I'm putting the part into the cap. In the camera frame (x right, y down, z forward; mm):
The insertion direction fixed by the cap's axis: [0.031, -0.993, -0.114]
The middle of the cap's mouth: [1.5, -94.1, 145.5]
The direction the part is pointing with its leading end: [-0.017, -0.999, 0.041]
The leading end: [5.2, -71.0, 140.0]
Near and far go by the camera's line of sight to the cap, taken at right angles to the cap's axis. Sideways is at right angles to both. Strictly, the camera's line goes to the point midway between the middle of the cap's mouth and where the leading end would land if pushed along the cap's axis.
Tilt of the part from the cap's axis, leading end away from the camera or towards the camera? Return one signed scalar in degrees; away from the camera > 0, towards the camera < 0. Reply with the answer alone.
9
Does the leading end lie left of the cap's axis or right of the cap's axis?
Right
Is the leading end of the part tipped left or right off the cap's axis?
Left
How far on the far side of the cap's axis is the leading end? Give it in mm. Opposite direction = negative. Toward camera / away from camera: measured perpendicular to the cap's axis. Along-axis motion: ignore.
-8.1
